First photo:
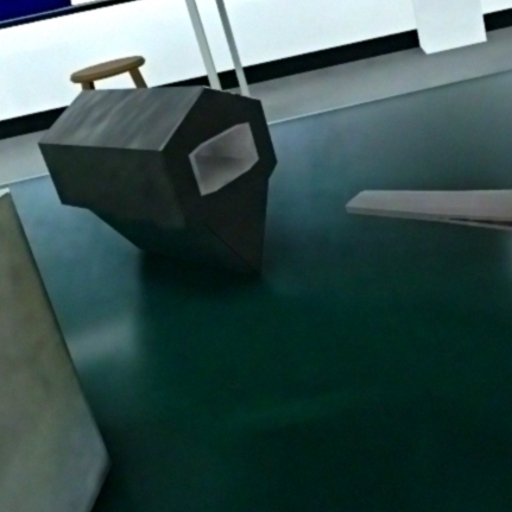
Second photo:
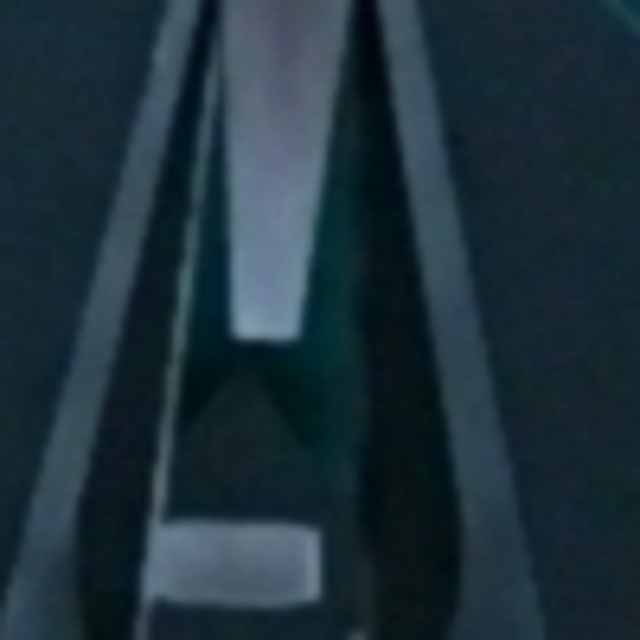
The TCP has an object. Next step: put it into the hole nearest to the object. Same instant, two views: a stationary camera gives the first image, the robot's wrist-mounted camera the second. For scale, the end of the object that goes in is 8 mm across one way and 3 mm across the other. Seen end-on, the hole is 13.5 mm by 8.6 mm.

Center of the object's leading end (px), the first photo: (356, 201)
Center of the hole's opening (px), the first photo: (226, 157)
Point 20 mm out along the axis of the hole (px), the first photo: (305, 162)
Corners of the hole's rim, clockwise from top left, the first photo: (192, 152), (244, 123), (255, 161), (205, 193)
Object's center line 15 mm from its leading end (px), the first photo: (435, 205)
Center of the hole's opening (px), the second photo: (234, 562)
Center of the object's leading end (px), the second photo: (265, 332)
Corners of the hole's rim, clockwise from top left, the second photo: (163, 525), (308, 528), (308, 600), (158, 596)
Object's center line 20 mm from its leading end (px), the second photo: (273, 194)
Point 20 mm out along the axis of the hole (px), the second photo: (226, 450)
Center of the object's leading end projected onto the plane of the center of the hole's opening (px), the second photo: (273, 526)
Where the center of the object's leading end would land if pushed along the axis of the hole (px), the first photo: (219, 186)

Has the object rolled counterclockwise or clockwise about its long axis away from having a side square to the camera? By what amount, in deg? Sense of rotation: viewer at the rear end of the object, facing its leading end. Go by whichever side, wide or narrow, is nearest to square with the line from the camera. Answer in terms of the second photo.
1° counterclockwise

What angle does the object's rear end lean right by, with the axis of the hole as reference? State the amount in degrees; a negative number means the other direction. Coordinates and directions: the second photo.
3

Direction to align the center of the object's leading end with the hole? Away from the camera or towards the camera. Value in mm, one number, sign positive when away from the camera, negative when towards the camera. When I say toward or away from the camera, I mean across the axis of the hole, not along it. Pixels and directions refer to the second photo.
-4.2

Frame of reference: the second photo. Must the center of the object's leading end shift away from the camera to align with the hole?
No

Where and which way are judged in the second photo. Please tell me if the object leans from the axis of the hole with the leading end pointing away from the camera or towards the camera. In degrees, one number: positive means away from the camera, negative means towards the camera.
5

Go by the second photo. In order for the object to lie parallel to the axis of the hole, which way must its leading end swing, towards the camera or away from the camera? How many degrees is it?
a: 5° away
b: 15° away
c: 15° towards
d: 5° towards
d

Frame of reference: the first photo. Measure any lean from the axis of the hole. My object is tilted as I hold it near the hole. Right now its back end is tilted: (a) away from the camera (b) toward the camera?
b
